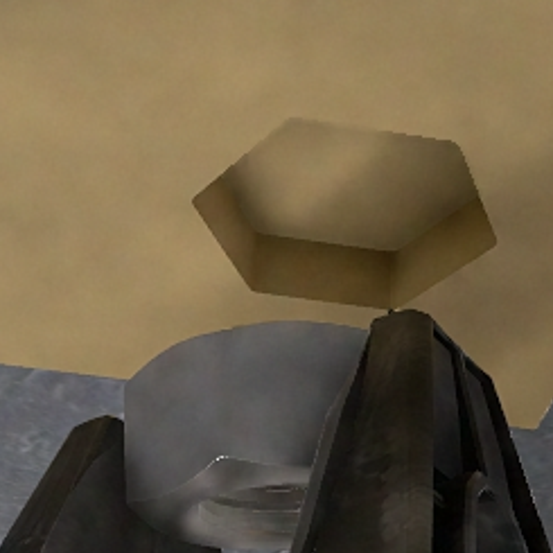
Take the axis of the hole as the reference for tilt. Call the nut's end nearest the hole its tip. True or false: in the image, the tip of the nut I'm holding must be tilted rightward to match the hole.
True

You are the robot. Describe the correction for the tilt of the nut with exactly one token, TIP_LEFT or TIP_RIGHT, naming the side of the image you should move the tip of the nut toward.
TIP_RIGHT

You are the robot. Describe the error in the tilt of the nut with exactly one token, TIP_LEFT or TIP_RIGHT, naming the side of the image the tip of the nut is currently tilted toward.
TIP_LEFT

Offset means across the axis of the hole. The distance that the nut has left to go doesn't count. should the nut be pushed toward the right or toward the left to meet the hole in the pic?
toward the right

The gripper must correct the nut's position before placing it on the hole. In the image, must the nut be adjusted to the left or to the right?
To the right

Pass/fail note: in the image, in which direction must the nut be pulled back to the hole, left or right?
Right

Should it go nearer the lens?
No

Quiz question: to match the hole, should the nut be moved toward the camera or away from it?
Away from it

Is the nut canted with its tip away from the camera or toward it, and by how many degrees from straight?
Tip toward the camera, 11°
